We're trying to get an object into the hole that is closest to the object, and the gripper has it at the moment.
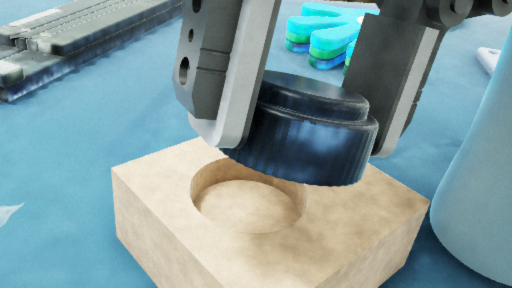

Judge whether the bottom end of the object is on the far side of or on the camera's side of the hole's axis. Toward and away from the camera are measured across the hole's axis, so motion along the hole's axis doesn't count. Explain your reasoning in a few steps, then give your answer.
Bottom at (287, 155), hole at (249, 190)
Gap along the axis ≈ 32.9 mm
Pushed straight in, it lands at (272, 241)
Its miss has a component of 46.7 px towards the camera
Scale that way ≈ 2.0 px/mm
Offset = 46.7 / 2.0 = 23.4 mm
So: camera's side
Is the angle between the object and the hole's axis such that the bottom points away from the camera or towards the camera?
towards
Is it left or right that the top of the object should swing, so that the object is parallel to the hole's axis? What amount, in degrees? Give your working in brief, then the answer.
Bottom at (287, 155)
20 mm back along its center line: (306, 84)
If it were straight, that would be at (299, 90)
The difference has a component of 7.4 px right
At about 3.92 px/mm, that's 7.4 / 3.92 = 1.9 mm
Its top leans asin(1.9 / 20) = 5° that way, so its bottom points left
So: left, 5 deg
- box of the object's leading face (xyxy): [213, 130, 362, 188]
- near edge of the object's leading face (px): (289, 182)
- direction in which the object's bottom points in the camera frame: [-0.23, 0.93, 0.27]
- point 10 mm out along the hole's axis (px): (252, 167)
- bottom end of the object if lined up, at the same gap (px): (260, 110)
